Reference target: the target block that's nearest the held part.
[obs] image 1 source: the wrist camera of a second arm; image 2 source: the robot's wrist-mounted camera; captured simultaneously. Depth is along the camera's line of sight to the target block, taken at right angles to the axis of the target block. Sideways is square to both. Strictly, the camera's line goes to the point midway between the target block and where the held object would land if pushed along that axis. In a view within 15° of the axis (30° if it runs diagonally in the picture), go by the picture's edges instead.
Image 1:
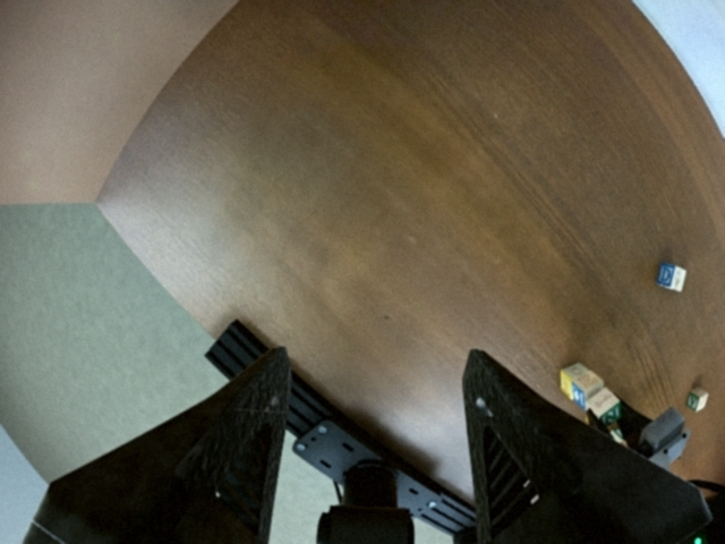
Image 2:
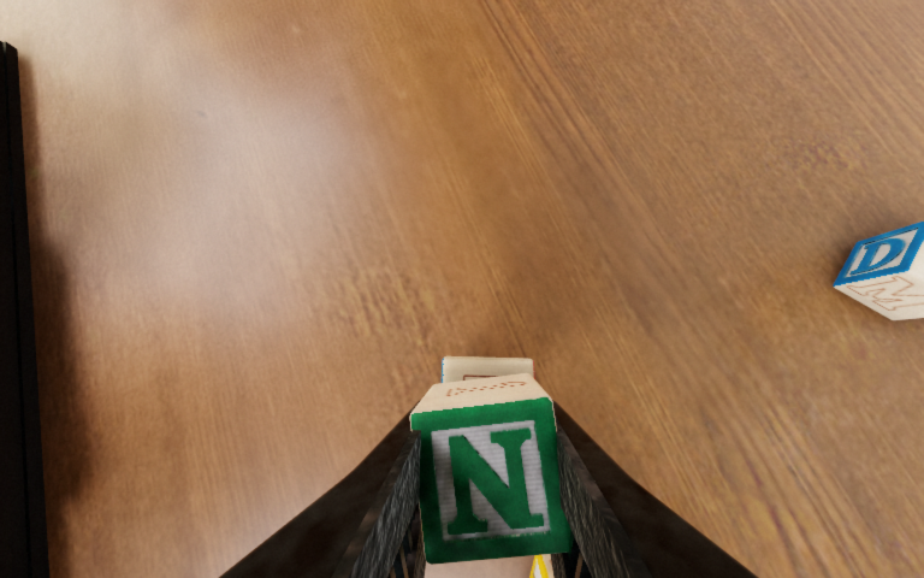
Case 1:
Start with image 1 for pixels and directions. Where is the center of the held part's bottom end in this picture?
[597, 401]
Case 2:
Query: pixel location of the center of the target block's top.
[594, 396]
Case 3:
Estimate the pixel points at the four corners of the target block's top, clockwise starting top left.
[583, 392], [604, 380], [605, 399], [585, 411]
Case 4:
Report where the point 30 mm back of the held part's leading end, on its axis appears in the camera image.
[610, 416]
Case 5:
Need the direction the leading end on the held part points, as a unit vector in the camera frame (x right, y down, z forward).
[-0.01, -0.27, 0.96]
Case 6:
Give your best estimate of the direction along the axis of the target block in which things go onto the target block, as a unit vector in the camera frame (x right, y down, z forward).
[0.04, -0.16, 0.99]
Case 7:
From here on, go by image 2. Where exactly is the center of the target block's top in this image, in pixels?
[487, 406]
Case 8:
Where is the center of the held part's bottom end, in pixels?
[487, 429]
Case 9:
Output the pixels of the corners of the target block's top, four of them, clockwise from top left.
[441, 356], [534, 358], [537, 461], [437, 456]
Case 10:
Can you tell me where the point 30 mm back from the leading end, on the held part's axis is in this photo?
[489, 480]
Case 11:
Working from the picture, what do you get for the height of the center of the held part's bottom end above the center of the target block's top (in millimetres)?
4.6 mm
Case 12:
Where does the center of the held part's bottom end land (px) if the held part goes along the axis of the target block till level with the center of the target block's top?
[487, 426]
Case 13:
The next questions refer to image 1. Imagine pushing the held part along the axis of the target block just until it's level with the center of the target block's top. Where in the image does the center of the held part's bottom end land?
[594, 399]
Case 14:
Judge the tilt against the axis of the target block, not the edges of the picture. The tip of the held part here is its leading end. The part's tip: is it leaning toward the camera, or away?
toward
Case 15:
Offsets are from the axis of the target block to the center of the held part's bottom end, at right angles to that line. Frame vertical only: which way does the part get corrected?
Toward the top
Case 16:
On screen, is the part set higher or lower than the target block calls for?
lower
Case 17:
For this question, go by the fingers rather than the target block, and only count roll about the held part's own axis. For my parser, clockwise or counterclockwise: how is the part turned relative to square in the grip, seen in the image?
counterclockwise
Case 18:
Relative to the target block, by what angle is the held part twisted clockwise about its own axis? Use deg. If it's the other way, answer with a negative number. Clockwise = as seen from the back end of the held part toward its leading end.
-8
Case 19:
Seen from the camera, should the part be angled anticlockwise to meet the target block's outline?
No
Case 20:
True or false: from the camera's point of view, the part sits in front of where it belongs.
False
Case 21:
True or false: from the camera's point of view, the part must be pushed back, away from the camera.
False
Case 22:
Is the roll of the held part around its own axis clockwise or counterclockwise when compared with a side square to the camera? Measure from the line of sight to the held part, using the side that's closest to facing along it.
Clockwise
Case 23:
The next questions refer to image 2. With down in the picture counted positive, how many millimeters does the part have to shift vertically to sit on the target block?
-5.8 mm
